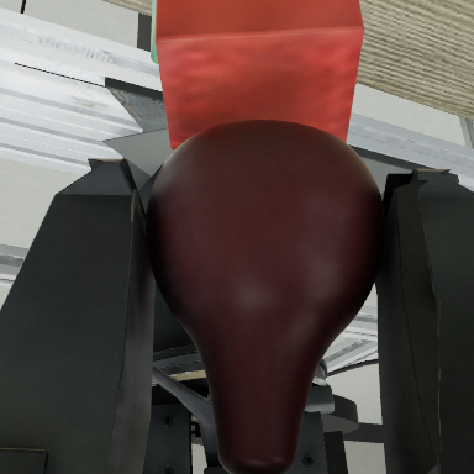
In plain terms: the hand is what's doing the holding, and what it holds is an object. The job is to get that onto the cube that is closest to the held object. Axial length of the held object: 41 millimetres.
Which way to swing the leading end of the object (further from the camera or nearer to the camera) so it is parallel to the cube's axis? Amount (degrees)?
0 degrees

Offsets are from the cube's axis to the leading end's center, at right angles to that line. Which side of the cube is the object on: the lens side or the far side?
the far side

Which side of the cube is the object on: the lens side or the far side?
the far side

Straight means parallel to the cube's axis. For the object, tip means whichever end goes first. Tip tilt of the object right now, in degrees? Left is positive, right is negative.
-5°

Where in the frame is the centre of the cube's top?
(260, 99)

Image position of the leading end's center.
(266, 171)

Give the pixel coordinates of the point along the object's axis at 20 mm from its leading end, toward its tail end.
(261, 305)

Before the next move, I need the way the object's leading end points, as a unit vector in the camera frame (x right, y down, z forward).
[0.06, -0.83, 0.55]

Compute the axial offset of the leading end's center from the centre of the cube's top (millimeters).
11.3

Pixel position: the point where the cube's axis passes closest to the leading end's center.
(264, 163)

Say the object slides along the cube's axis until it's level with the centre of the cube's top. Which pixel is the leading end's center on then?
(262, 108)
